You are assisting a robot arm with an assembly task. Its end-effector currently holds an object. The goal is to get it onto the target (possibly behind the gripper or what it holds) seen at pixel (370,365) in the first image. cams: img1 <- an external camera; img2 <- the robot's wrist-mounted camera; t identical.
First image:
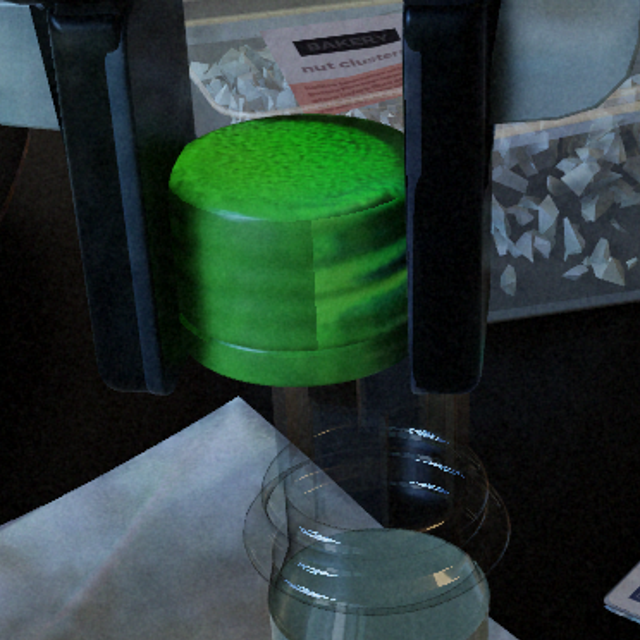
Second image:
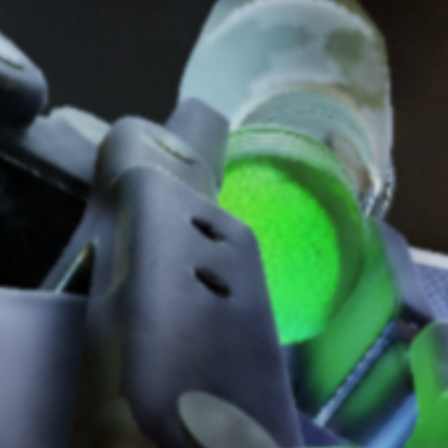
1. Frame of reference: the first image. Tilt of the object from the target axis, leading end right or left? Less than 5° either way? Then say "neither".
neither
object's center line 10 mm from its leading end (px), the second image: (266, 237)
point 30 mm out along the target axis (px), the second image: (317, 293)
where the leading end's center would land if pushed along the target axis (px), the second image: (265, 203)
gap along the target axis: 5.7 mm
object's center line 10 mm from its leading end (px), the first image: (300, 232)
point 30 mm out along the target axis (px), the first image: (360, 84)
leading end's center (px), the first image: (305, 323)
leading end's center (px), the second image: (265, 215)
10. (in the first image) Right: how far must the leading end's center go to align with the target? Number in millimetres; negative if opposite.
+6.4
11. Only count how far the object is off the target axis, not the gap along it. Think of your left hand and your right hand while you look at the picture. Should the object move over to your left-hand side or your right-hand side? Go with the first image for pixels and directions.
It should move over to the right-hand side.
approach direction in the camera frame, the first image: [0.06, 0.81, 0.58]
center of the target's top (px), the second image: (307, 218)
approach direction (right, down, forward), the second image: [-0.12, -0.18, 0.98]
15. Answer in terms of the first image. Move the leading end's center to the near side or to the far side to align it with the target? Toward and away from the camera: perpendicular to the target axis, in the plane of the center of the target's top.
far side
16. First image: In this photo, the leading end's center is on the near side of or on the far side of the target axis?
near side
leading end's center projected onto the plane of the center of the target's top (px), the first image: (308, 372)
